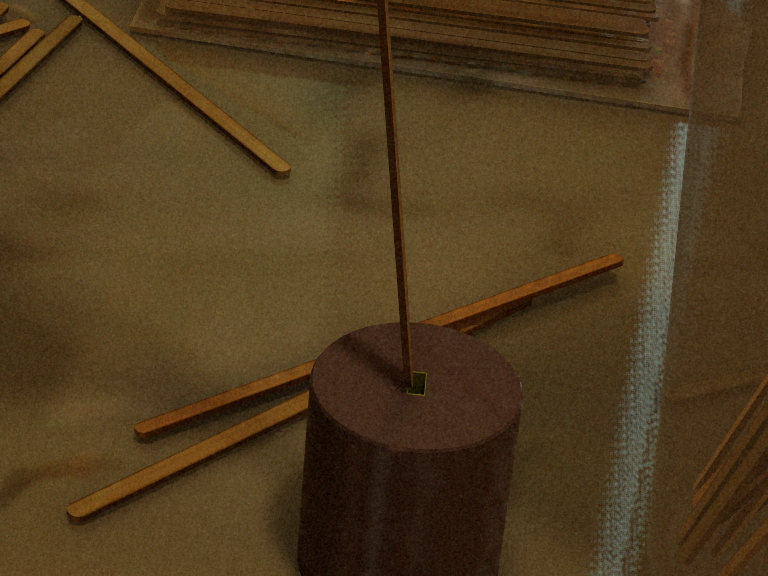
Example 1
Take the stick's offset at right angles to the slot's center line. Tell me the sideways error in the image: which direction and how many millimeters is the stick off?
Left, 1.4 mm
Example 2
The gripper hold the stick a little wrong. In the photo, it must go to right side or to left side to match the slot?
Right side
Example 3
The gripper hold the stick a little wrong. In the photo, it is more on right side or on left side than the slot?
Left side
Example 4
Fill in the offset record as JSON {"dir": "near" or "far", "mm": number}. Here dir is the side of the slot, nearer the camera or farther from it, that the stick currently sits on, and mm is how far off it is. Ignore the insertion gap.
{"dir": "near", "mm": 1.3}
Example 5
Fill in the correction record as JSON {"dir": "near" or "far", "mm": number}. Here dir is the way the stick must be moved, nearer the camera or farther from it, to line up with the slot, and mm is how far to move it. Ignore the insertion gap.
{"dir": "far", "mm": 1.3}
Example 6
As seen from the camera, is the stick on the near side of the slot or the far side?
near
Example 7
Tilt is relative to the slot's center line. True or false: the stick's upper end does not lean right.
true
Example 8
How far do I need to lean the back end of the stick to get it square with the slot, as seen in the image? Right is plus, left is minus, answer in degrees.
8°
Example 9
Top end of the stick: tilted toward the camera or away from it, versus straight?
Away
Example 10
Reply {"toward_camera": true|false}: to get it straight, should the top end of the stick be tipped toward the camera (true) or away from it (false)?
{"toward_camera": true}
